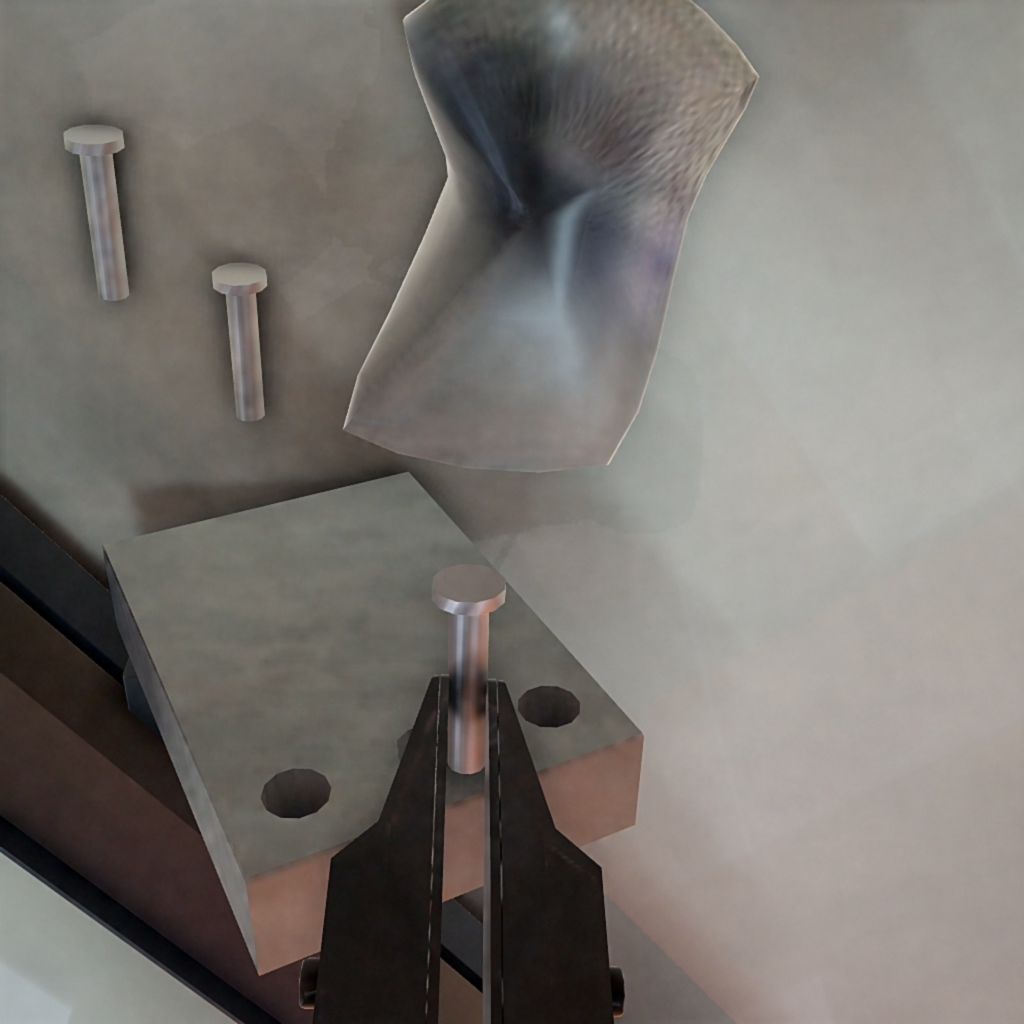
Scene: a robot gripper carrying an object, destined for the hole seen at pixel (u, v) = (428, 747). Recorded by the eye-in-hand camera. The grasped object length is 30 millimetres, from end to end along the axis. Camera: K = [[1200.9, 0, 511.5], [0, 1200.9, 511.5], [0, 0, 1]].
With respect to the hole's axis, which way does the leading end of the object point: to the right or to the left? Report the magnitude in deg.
1° left

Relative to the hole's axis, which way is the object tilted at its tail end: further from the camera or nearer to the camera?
Further

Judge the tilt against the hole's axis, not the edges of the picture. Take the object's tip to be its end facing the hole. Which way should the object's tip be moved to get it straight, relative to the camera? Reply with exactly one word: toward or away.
away

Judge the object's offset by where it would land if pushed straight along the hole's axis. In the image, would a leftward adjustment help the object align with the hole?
Yes

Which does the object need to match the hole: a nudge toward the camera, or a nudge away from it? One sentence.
It needs a nudge away from the camera.

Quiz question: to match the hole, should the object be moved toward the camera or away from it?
Away from it

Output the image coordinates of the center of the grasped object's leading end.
[466, 761]

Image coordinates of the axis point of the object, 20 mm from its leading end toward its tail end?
[468, 645]

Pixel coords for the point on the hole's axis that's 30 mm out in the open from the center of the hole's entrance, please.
[424, 582]

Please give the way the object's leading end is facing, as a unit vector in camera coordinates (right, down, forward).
[-0.03, 0.88, 0.47]

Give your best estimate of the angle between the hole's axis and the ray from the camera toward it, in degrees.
47

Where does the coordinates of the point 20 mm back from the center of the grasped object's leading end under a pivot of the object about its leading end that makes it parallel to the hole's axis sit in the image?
[466, 652]

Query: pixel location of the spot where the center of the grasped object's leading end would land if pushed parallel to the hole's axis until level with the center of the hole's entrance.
[466, 774]
